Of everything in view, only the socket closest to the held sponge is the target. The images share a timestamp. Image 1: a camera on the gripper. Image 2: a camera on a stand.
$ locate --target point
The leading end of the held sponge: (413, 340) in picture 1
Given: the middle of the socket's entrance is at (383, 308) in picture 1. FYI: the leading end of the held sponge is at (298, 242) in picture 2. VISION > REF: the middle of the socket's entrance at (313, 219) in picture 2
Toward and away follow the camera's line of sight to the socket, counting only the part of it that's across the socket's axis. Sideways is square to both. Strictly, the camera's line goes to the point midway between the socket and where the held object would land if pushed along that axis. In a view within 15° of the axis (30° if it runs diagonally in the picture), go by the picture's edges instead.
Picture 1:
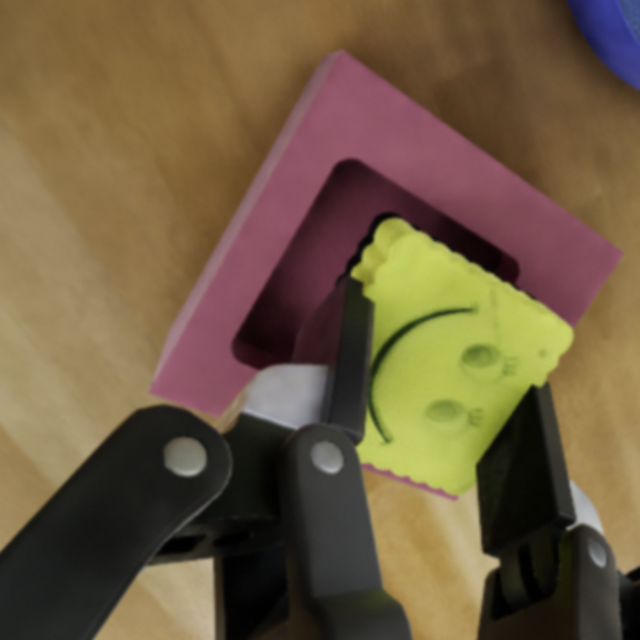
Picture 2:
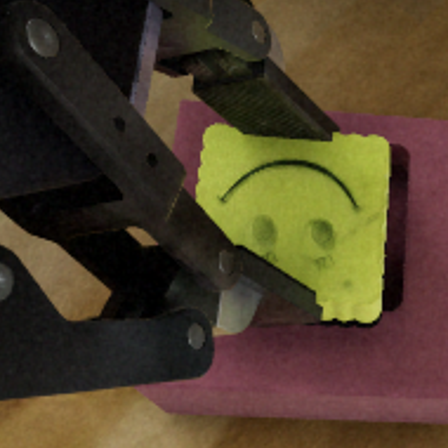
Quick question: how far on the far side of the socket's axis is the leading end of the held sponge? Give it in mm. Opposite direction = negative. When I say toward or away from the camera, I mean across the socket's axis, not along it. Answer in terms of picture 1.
9.8

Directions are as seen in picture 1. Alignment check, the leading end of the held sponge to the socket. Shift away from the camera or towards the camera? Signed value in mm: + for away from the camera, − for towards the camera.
-9.8

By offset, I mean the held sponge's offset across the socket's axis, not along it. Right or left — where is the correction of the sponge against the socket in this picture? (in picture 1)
Left

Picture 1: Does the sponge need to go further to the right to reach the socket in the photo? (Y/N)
N
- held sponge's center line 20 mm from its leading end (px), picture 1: (436, 377)
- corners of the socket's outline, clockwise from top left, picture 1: (343, 149), (526, 265), (416, 433), (223, 356)
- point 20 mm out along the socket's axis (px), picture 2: (306, 189)
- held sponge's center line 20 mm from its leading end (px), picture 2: (290, 213)
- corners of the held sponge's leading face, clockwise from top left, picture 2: (219, 159), (391, 171), (381, 330), (197, 321)
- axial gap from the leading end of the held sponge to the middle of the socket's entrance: 4.5 mm
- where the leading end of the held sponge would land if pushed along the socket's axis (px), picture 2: (300, 248)
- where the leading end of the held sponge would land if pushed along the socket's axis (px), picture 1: (409, 333)

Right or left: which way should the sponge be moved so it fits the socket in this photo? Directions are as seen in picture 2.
right
